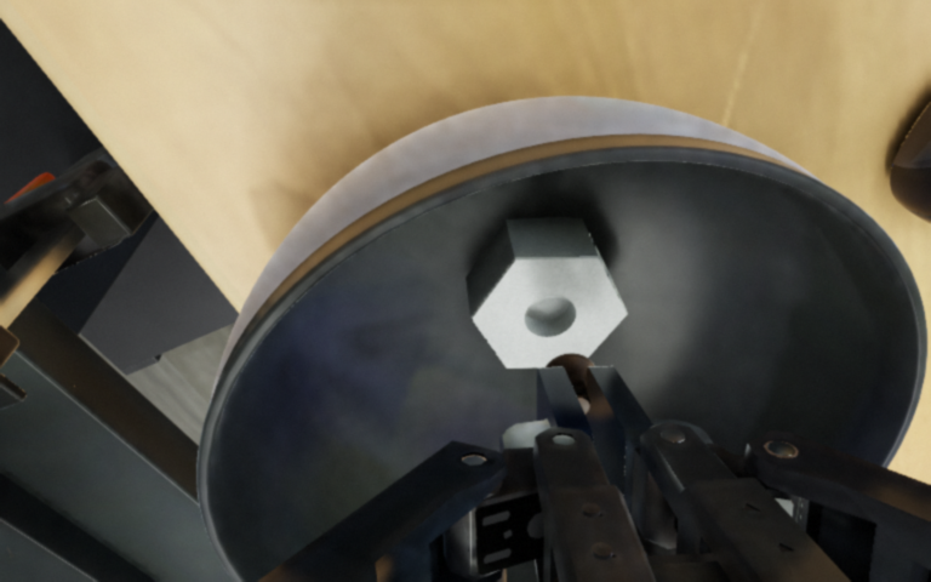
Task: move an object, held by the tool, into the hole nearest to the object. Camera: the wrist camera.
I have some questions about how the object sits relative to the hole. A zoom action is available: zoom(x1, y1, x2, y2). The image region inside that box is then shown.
zoom(470, 240, 630, 400)
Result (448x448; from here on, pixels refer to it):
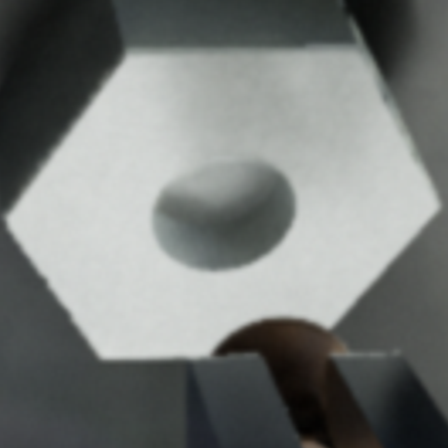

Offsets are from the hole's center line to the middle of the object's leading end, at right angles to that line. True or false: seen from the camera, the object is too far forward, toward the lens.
False

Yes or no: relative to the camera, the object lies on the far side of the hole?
Yes

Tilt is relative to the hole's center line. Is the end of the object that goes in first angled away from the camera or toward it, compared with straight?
away

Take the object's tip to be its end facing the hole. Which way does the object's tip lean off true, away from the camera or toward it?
Away

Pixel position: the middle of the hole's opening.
(223, 214)

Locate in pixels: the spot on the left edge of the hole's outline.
(153, 234)

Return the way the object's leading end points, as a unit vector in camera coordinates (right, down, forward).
[-0.02, -0.50, 0.87]

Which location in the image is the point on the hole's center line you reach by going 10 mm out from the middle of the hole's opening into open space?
(240, 272)

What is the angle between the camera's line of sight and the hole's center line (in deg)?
39

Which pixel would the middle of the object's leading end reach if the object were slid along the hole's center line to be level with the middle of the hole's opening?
(235, 237)
